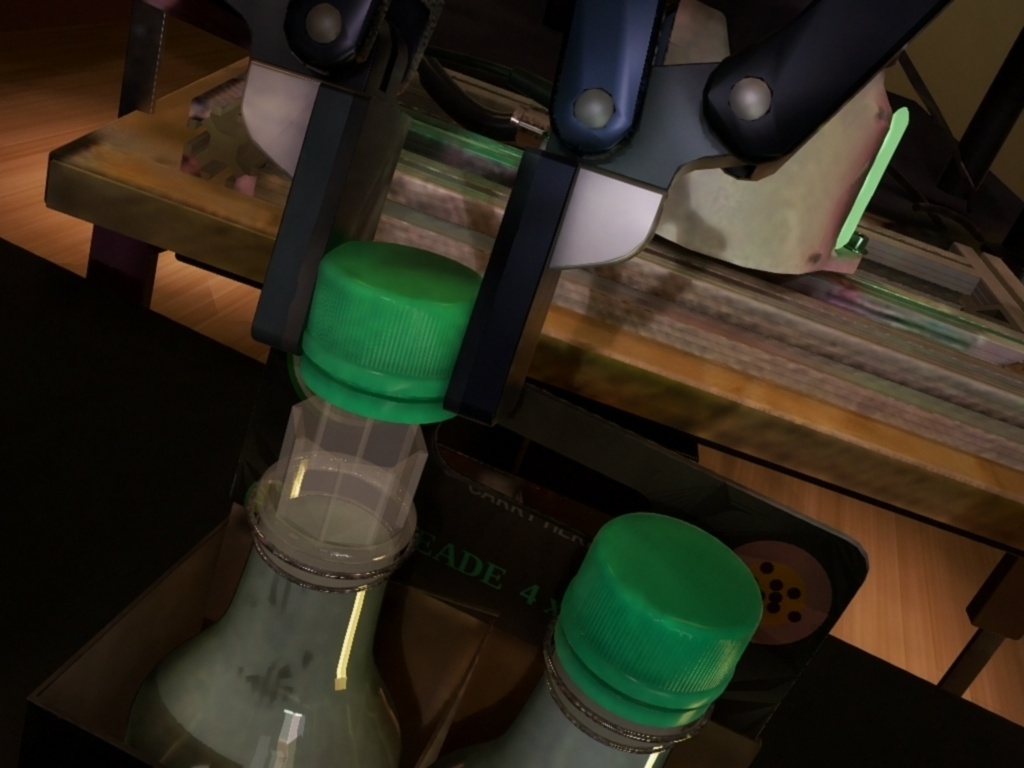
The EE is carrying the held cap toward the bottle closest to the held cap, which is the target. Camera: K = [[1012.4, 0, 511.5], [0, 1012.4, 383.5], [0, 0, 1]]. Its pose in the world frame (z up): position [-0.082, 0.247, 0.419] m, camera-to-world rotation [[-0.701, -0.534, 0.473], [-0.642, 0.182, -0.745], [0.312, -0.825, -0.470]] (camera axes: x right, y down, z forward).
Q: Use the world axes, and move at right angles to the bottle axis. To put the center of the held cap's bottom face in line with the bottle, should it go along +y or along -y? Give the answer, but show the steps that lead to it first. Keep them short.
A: Move right ≈ -1.4 mm, along [-0.76, -0.65, 0.00]
Move farther from the camera ≈ -4.0 mm, along [0.65, -0.76, 0.00]
y: -1.4 × -0.65 + -4.0 × -0.76 = 4.0 mm
Answer: +y
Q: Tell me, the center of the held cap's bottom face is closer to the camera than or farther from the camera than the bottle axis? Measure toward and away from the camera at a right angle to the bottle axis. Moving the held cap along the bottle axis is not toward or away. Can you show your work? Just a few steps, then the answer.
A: Leading end at [384, 383], bottle at [360, 430]
Gap along the axis ≈ 6.4 mm
Pushed straight on, it lands at [373, 418]
Its miss has a component of 14.5 px farther from the camera
Scale that way ≈ 3.65 px/mm
Offset = 14.5 / 3.65 = 4.0 mm
Answer: Farther
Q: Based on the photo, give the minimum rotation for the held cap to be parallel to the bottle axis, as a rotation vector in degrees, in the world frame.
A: [-2, -7, 0]
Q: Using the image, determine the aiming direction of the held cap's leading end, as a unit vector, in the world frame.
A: [-0.12, 0.04, -0.99]
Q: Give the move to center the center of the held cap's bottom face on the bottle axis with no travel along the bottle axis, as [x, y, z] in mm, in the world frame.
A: [-1.6, 3.9, 0.0]
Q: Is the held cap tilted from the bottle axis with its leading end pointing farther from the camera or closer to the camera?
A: Closer
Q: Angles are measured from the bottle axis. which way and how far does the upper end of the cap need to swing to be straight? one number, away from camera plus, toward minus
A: -6°
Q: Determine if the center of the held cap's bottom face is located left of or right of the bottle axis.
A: Right
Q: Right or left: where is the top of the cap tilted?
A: left
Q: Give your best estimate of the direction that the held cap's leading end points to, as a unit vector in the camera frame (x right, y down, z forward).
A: [-0.25, 0.89, 0.38]
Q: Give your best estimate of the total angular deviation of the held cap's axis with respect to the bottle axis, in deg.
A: 7°
